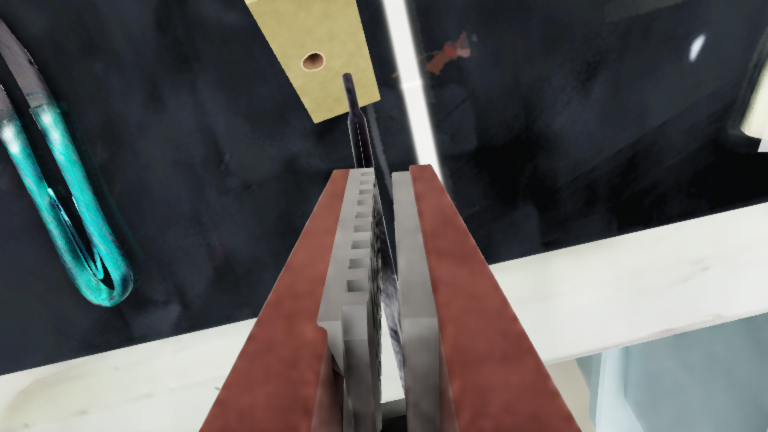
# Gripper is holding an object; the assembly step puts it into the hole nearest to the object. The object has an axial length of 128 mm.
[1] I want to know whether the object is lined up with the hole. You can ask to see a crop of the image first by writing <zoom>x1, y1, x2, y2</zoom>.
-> <zoom>240, 0, 450, 210</zoom>
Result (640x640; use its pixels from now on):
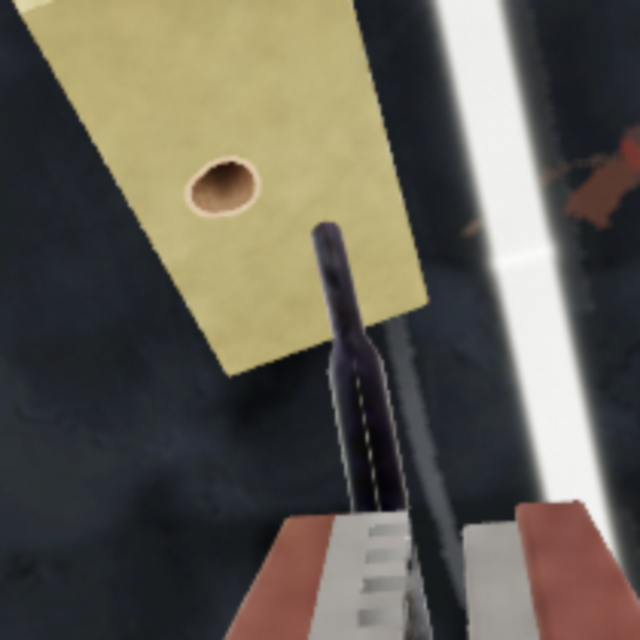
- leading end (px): (325,230)
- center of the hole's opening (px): (224,188)
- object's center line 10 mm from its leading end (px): (355,364)
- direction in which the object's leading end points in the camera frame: [-0.22, -0.95, 0.22]
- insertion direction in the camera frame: [-0.31, -0.90, 0.32]
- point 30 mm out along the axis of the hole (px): (334,524)
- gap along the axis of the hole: 13.6 mm
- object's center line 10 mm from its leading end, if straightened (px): (368,352)
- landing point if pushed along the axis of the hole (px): (271,77)
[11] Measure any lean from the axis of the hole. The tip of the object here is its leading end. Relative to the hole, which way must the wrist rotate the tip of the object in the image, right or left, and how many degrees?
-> Left, 6 degrees
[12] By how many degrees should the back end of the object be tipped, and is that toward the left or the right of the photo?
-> 6°, toward the right.
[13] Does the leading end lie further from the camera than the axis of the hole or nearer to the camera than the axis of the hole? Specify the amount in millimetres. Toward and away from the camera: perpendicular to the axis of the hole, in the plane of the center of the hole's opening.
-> 9.1 mm nearer
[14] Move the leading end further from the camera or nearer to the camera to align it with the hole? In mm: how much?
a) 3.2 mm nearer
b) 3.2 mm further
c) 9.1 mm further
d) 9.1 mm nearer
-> c
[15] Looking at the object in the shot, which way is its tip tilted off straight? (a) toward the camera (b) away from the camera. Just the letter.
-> a
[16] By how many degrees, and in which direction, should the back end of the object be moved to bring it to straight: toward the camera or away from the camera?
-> 6°, toward the camera
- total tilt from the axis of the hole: 9 deg
